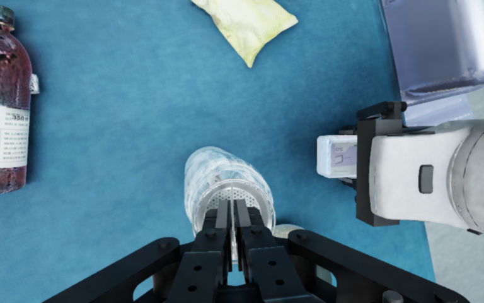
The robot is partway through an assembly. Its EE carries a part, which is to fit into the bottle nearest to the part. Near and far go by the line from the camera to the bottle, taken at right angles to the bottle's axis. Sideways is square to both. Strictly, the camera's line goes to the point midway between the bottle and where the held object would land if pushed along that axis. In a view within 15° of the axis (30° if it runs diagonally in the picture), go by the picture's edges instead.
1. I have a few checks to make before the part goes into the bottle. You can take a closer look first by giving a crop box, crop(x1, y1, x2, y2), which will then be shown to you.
crop(160, 130, 310, 280)
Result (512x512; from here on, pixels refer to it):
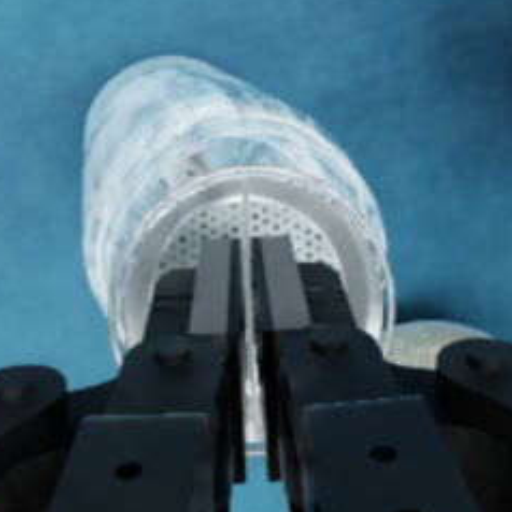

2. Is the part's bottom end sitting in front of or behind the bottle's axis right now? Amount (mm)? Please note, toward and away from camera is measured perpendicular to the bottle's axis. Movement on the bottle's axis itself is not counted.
0 mm

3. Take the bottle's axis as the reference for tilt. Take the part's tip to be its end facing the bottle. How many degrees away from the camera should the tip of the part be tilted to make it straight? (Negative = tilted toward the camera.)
-10°

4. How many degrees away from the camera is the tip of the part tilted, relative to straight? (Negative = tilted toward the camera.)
10°
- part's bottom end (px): (248, 295)
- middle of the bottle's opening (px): (250, 268)
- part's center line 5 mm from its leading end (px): (250, 300)
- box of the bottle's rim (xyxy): [117, 138, 375, 393]
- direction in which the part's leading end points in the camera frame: [-0.10, 0.07, 0.99]
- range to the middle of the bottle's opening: 19.7 cm
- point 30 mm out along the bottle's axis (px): (280, 315)
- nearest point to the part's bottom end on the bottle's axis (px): (261, 286)
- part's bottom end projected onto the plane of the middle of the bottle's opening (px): (237, 276)
